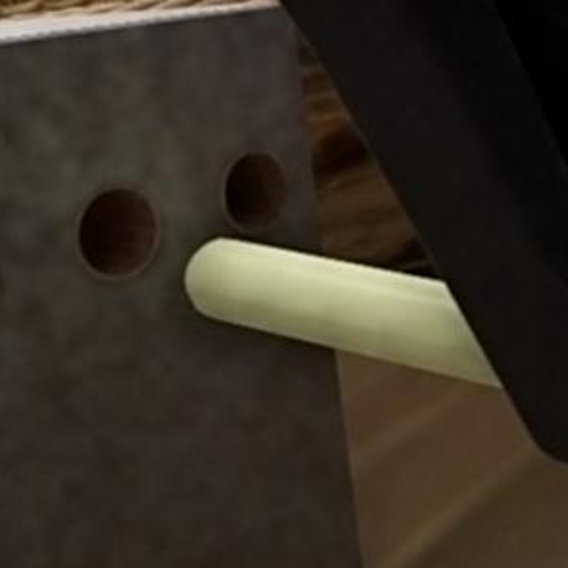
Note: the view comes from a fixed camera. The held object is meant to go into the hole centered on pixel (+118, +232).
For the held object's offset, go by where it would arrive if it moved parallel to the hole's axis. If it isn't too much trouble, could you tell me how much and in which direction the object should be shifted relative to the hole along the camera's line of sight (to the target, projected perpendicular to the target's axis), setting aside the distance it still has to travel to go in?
8.1 mm toward the camera
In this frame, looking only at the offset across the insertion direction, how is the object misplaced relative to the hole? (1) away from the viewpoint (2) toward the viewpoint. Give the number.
1
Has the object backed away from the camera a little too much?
Yes
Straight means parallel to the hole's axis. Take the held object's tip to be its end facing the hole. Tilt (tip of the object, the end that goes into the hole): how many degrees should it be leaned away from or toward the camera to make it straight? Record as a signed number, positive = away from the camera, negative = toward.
6°
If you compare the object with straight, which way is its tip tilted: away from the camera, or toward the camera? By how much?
Toward the camera, 6 degrees
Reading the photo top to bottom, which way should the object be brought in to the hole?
Toward the top
